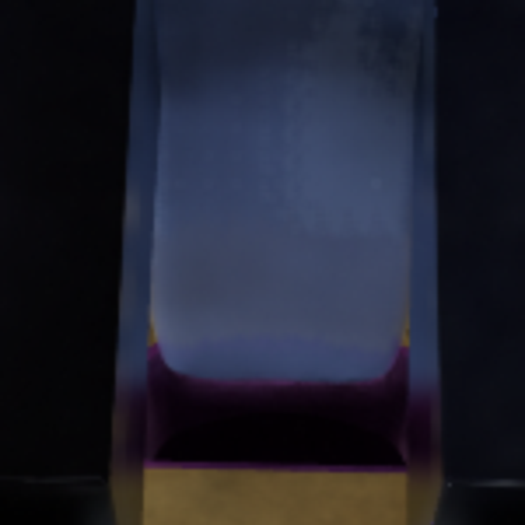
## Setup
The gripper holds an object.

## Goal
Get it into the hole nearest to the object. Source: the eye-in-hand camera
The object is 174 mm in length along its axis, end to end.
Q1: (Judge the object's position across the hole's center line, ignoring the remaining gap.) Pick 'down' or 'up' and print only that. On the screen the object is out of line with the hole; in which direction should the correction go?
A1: down
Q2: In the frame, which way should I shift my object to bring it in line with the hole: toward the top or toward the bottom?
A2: bottom
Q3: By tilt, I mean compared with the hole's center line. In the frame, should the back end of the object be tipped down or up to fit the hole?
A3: down
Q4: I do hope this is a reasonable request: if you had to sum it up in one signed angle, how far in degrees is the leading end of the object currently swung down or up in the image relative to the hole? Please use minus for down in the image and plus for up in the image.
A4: -7°
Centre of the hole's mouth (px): (282, 394)
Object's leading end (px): (278, 367)
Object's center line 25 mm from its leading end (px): (282, 234)
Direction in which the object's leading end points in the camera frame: [-0.07, 0.46, 0.88]
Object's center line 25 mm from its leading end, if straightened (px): (280, 279)
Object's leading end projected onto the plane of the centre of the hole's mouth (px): (278, 375)
